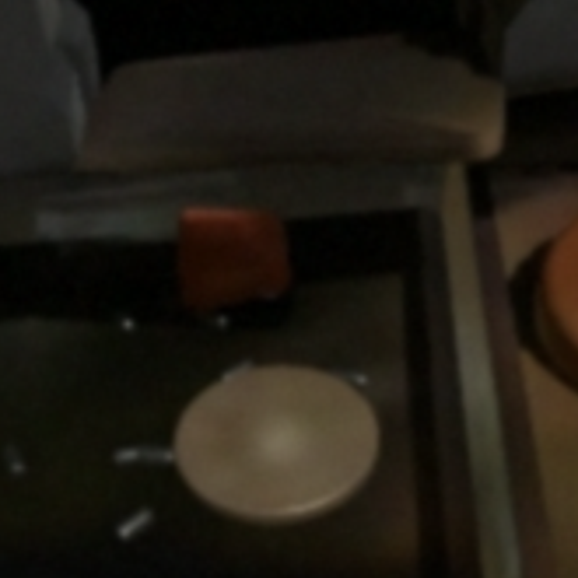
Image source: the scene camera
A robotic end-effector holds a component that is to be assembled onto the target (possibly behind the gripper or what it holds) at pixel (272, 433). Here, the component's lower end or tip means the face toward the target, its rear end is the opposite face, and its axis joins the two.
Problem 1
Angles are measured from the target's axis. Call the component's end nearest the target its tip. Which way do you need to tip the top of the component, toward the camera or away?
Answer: toward
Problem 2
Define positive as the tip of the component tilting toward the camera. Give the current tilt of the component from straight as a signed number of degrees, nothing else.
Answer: 2
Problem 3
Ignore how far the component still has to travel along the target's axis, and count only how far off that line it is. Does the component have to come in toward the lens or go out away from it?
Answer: in
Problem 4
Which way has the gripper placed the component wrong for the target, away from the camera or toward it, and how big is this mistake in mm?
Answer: Away from the camera, 3 mm.
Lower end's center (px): [277, 118]
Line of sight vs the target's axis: 42°
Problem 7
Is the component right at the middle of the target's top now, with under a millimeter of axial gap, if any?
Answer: No
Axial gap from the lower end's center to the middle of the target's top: 32 mm
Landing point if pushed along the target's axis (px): [300, 406]
